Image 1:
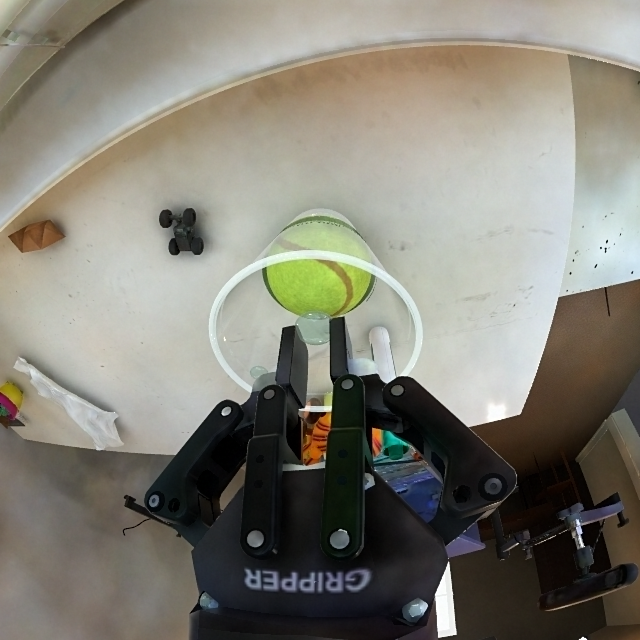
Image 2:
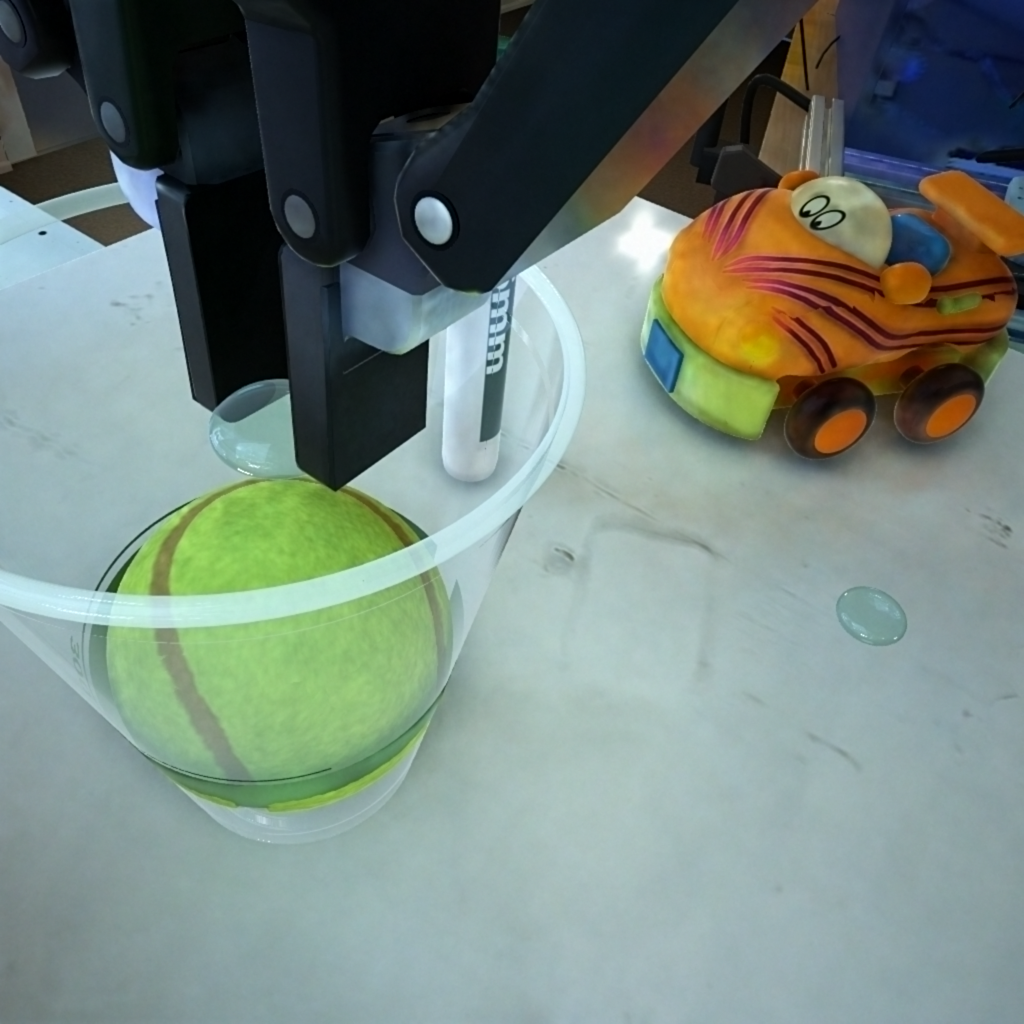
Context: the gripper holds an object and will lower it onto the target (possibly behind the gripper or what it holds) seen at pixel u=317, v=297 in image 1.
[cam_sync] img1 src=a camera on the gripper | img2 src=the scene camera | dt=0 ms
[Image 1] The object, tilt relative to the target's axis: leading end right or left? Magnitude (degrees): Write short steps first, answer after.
Leading end at [315, 324]
10 mm back along its center line: [315, 338]
If it were straight, that would be at [314, 338]
The difference has a component of 0.2 px right
At about 2.11 px/mm, that's 0.2 / 2.11 = 0.1 mm
Its rear end leans asin(0.1 / 10) = 1° that way, so its leading end points left
So: left, 1°
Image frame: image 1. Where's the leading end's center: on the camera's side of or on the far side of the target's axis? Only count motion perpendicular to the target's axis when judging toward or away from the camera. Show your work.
Image 1: leading end at [315, 324], target at [317, 297]
Image 2: leading end at [280, 442], target at [270, 528]
Let g be the gap along the axis, d the offset away from image 1's camera, and s the offset to the right in image 1
s ≈ -0.1 mm
In image 1 it looks 13.4 mm out along the axis: 0.58 g + 0.82 d = 13.4
In image 2 it looks 3.7 mm across the axis (right is positive): 0.95 d - 0.31 s = 3.7
Solving: g = 17.6 mm, d = 3.9 mm
So: far side
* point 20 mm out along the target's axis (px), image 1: [316, 321]
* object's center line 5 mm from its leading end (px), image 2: [278, 417]
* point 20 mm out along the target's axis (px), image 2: [255, 440]
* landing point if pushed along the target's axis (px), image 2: [291, 520]
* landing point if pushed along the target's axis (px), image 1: [316, 303]
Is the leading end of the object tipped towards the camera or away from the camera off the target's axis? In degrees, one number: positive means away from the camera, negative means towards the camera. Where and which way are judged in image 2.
-1
